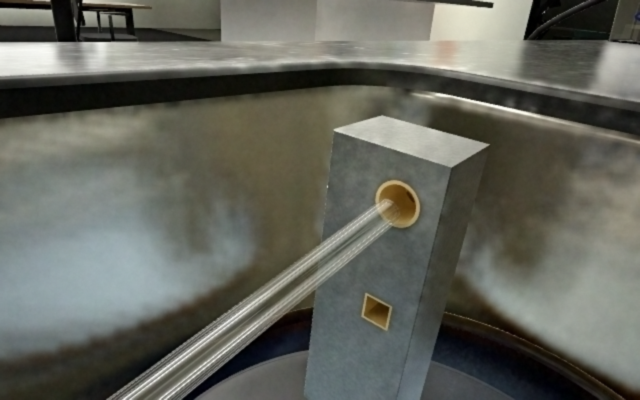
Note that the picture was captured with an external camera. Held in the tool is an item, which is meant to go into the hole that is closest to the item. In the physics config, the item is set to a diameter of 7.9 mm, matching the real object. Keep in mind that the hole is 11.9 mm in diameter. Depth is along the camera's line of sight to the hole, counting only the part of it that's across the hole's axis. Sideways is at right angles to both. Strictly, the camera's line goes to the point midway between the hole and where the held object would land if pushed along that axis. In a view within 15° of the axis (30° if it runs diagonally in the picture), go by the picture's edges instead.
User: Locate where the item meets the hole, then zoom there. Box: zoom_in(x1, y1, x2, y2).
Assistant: zoom_in(330, 170, 450, 290)
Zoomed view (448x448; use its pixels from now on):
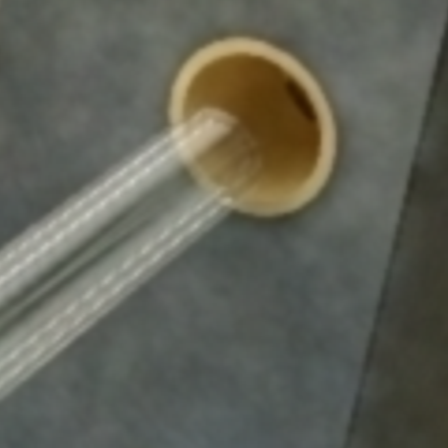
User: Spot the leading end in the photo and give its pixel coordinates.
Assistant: (219, 152)
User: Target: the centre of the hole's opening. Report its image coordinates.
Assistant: (249, 128)
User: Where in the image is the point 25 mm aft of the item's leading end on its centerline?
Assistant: (18, 308)
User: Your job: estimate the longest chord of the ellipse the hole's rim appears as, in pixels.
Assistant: 156 px
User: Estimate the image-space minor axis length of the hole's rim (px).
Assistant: 129 px
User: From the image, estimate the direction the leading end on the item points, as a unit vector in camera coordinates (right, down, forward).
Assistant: [0.65, -0.40, 0.65]
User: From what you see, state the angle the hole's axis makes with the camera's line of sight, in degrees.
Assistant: 34 degrees
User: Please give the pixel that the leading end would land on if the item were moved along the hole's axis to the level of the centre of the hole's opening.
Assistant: (224, 150)
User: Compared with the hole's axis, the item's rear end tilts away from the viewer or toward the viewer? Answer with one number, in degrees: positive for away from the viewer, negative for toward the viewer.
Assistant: 8
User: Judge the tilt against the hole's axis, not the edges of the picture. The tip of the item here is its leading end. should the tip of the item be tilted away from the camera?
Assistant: yes
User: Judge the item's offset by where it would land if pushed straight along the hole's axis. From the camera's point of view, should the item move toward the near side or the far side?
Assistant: Toward the near side.
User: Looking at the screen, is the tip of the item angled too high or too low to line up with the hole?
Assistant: Too high
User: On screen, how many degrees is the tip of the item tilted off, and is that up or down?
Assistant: 4°, up
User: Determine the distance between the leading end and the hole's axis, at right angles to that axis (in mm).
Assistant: 3.1 mm
